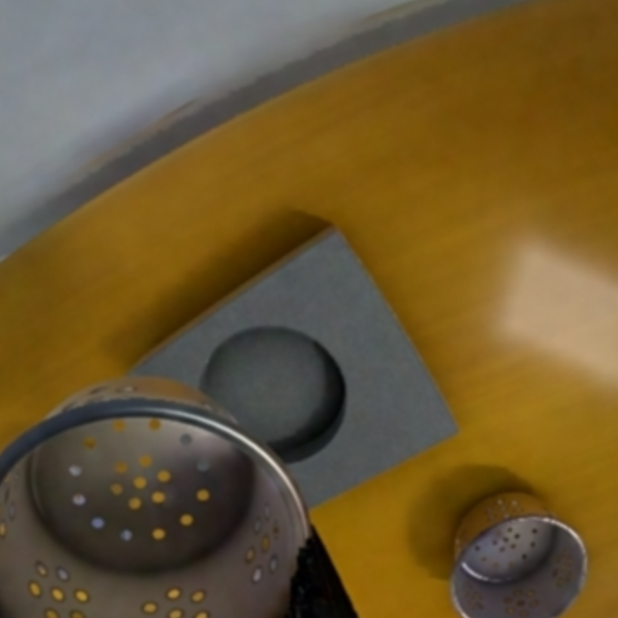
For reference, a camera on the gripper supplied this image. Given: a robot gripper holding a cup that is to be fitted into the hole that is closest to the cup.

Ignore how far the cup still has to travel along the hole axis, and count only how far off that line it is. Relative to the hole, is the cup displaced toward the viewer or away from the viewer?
Toward the viewer
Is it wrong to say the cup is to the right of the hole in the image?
Yes
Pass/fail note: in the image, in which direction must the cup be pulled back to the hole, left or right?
Right
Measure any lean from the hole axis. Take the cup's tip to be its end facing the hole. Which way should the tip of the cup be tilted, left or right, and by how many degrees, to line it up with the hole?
Right, 15 degrees
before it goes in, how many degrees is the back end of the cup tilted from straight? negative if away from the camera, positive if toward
+5°
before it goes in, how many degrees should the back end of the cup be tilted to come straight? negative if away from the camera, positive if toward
-5°
